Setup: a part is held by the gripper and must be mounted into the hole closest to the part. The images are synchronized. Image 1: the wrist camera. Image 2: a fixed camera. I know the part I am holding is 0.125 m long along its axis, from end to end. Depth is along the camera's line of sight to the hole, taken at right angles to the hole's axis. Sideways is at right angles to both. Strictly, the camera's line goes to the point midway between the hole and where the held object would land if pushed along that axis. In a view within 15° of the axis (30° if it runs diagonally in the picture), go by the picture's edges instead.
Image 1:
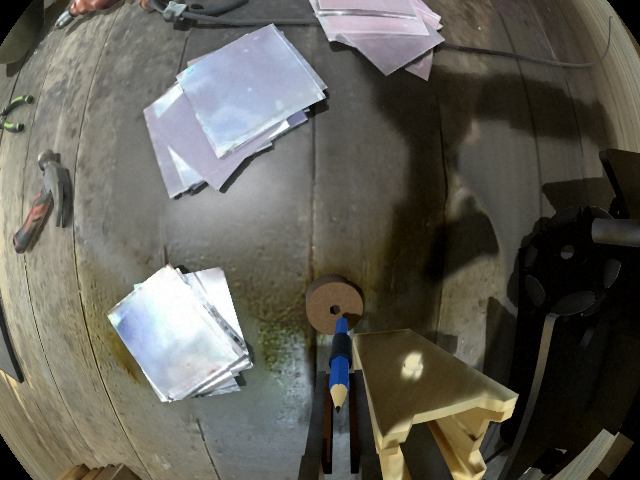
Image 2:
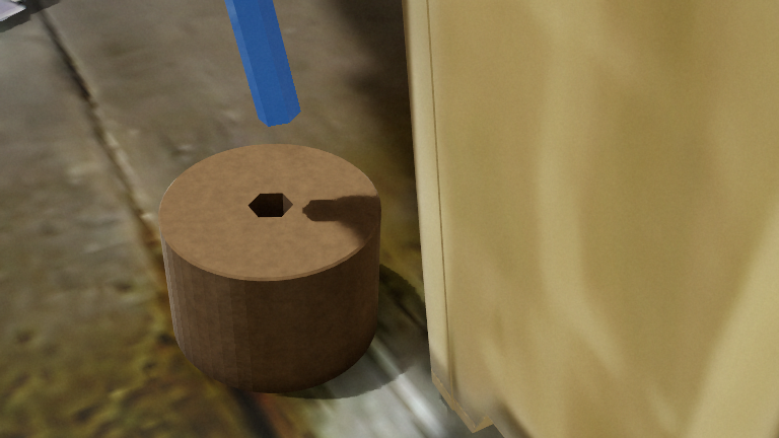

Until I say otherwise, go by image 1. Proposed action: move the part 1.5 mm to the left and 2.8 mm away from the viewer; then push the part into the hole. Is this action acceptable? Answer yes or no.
No. That move goes the wrong way. Swing the part's rear end 6° to the right and 10° away from the viewer, pivoting on its leading end. Move the part 1.5 mm to the left and 2.8 mm toward the viewer. Then push it straight in.

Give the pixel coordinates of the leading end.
(342, 322)

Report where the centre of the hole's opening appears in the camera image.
(335, 309)

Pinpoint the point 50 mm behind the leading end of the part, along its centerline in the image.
(341, 343)

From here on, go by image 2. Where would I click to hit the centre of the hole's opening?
(270, 205)

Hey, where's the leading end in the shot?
(279, 115)

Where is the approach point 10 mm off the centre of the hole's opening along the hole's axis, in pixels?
(268, 170)

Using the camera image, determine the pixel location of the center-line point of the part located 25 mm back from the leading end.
(251, 9)

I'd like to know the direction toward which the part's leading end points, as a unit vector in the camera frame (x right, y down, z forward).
[0.17, 0.79, 0.59]

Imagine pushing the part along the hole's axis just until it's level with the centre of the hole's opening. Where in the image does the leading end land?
(283, 207)

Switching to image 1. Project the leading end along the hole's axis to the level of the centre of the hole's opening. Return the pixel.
(337, 311)

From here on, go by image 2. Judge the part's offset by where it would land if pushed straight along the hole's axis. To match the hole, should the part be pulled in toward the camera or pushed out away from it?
Pushed out

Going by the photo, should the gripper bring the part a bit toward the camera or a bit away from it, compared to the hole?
A bit away from the camera, 1.1 mm.

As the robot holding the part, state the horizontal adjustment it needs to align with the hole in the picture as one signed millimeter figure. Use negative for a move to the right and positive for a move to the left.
+2.9 mm

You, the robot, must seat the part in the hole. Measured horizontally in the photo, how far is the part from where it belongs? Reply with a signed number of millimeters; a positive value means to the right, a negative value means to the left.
+2.9 mm

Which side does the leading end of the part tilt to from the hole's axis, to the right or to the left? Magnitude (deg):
Right, 11°
